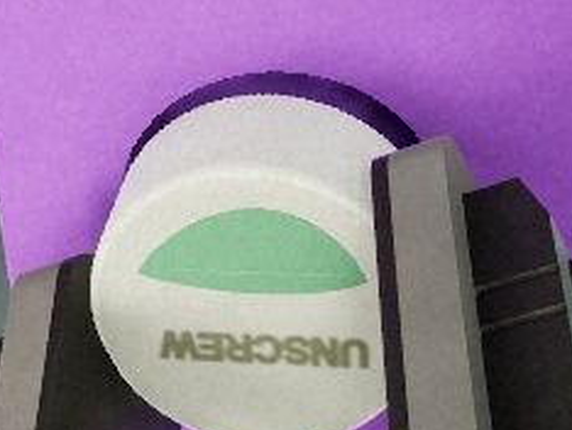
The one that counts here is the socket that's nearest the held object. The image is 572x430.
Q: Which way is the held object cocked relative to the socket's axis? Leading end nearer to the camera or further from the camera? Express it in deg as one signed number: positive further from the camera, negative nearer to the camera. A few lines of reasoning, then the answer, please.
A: If it were straight, the held object would be seen about 36° from end-on
It's seen about 33° from end-on
Its rear end leans 36 - 33 = 3° nearer to the camera, so its leading end points further from the camera
Answer: +3
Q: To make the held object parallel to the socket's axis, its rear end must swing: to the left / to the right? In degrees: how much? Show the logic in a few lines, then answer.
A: Leading end at [275, 238]
10 mm back along its center line: [260, 294]
If it were straight, that would be at [268, 300]
The difference has a component of 8.5 px to the left
At about 10.79 px/mm, that's 8.5 / 10.79 = 0.8 mm
Its rear end leans asin(0.8 / 10) = 5° that way, so its leading end points to the right
Answer: 5° right
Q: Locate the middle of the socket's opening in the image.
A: [280, 214]
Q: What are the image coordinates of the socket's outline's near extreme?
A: [294, 72]
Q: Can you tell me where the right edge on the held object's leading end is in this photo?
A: [436, 261]
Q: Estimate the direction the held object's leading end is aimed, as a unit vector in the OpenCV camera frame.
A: [0.16, -0.51, 0.85]
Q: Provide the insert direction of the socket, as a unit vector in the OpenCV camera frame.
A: [0.09, -0.56, 0.82]
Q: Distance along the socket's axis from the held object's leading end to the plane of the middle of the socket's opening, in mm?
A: 4.0 mm
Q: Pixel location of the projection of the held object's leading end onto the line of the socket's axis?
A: [278, 237]
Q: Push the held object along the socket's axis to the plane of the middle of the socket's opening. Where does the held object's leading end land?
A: [277, 215]
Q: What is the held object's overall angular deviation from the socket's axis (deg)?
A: 6
